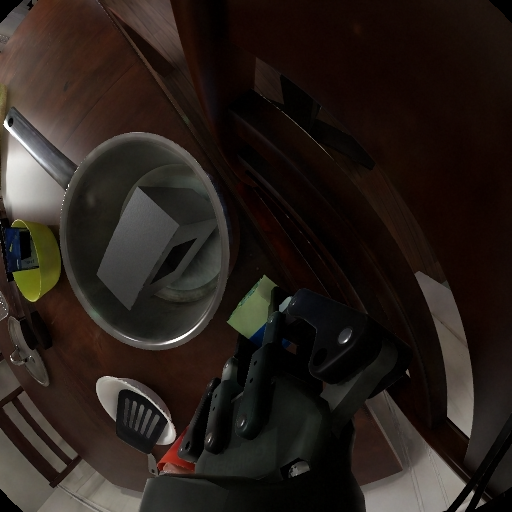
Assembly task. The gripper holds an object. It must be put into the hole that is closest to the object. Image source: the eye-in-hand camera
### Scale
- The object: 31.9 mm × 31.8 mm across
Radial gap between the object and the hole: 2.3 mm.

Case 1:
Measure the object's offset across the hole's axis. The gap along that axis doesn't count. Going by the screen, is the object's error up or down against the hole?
The error is up on the screen.
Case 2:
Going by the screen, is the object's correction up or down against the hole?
The correction is down on the screen.
